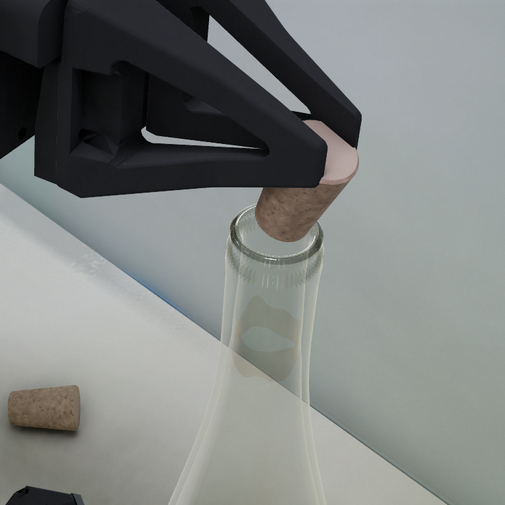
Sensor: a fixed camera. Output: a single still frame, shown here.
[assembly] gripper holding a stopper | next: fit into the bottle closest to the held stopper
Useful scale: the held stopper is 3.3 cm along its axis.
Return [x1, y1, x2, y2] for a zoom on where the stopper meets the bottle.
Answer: [180, 140, 340, 300]
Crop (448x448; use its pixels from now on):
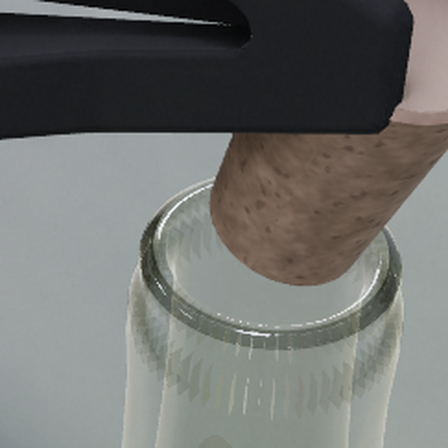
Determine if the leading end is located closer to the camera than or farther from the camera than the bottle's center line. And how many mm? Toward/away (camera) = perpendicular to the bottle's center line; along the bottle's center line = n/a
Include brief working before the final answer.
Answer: Leading end at x=282, y=225, bottle at x=271, y=251
Gap along the axis ≈ 5.1 mm
Pushed straight in, it lands at x=278, y=262
Its miss has a component of 9.9 px closer to the camera
Scale that way ≈ 6.27 px/mm
Offset = 9.9 / 6.27 = 1.6 mm
Answer: 1.6 mm closer
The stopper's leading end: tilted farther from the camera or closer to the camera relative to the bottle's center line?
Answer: Farther
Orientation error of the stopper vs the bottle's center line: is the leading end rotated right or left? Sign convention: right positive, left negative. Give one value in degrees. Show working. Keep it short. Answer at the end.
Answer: Leading end at x=282, y=225
10 mm back along its center line: x=315, y=168
If it were straight, that would be at x=289, y=152
The difference has a component of 27.8 px right
At about 9.75 px/mm, that's 27.8 / 9.75 = 2.9 mm
Its rear end leans asin(2.9 / 10) = 17° that way, so its leading end points left
Answer: -17
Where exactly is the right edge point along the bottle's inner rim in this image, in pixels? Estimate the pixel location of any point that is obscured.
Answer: x=376, y=262
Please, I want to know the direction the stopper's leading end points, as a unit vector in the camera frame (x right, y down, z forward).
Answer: [-0.33, 0.57, 0.75]
